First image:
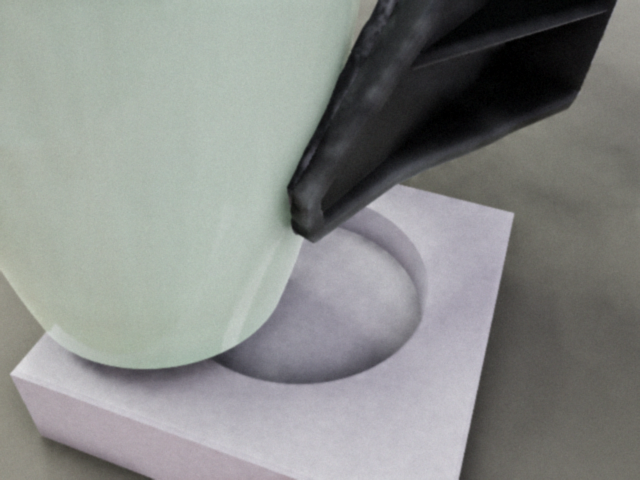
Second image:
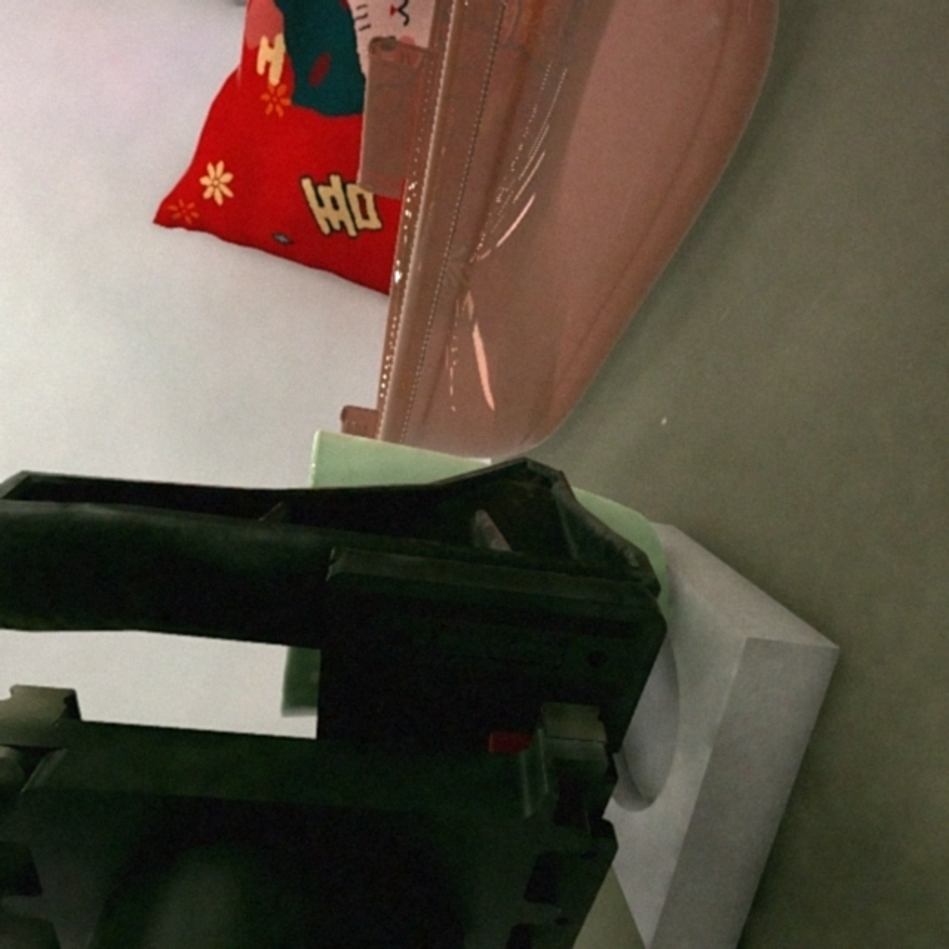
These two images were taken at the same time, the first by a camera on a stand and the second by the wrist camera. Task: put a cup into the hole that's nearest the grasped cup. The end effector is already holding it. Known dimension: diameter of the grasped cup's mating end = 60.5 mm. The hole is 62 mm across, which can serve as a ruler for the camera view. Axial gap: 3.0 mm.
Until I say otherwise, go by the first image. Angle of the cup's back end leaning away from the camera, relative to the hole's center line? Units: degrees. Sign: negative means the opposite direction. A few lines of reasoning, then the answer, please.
Leading end at [163, 277]
50 mm back along its center line: [141, 72]
If it were straight, that would be at [126, 82]
The difference has a component of 9.9 px farther from the camera
At about 2.85 px/mm, that's 9.9 / 2.85 = 3.5 mm
Its back end leans asin(3.5 / 50) = 4° that way, so its leading end points closer to the camera
So: 4
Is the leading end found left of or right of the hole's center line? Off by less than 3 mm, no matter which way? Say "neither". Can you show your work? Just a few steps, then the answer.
Leading end at [163, 277], hole at [299, 273]
Gap along the axis ≈ 3.0 mm
Pushed straight in, it lands at [165, 286]
Its miss has a component of 134.7 px left
Scale that way ≈ 4.28 px/mm
Offset = 134.7 / 4.28 = 31.5 mm
So: Left
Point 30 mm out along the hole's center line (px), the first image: [301, 174]
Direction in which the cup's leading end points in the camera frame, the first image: [-0.08, 0.77, 0.63]
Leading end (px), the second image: [623, 595]
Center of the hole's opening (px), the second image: [628, 699]
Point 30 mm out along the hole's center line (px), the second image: [535, 689]
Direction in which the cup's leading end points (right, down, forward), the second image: [0.96, 0.13, 0.25]
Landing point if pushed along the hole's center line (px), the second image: [632, 596]
